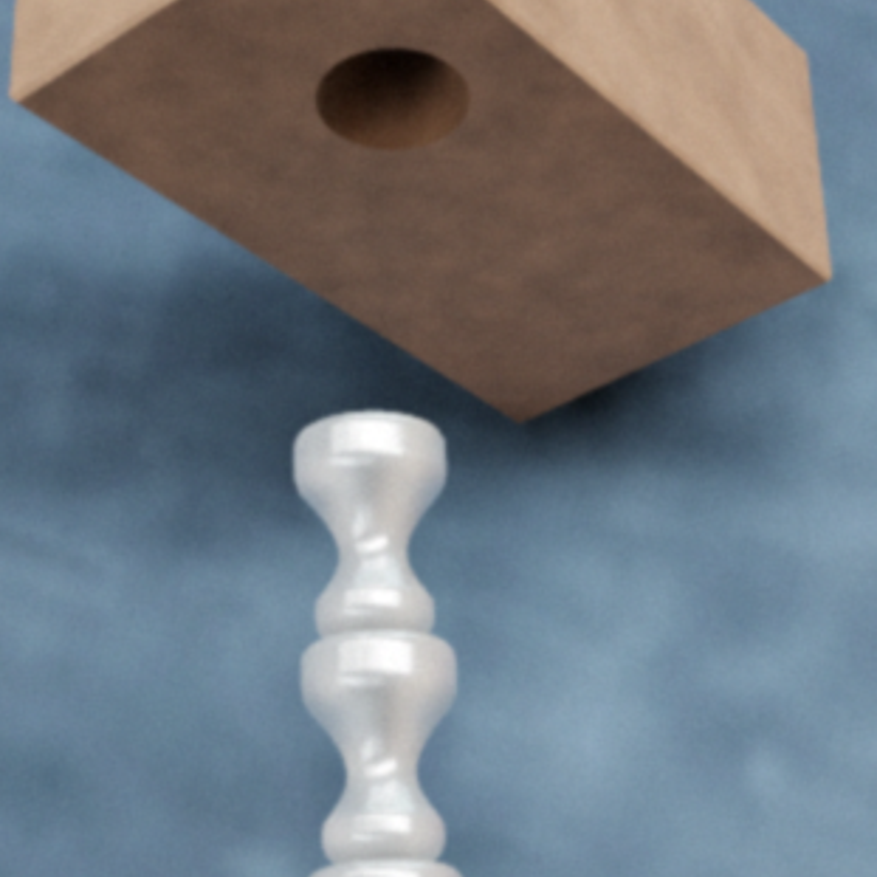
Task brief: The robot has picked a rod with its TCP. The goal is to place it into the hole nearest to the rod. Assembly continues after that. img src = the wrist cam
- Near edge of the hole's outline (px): (392, 48)
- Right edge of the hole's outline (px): (470, 100)
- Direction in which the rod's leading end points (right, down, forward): [-0.04, -0.97, 0.25]
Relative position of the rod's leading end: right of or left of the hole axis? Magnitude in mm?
2 mm left
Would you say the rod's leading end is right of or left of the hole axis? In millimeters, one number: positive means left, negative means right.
2
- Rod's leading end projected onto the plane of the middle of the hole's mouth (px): (365, 139)
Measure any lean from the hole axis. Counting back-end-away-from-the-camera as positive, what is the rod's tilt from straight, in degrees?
11 degrees
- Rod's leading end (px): (369, 434)
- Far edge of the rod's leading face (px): (369, 460)
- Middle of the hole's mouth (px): (393, 100)
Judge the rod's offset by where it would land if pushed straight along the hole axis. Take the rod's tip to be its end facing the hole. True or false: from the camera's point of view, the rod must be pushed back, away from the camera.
False
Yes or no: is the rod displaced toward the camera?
No
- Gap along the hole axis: 27 mm
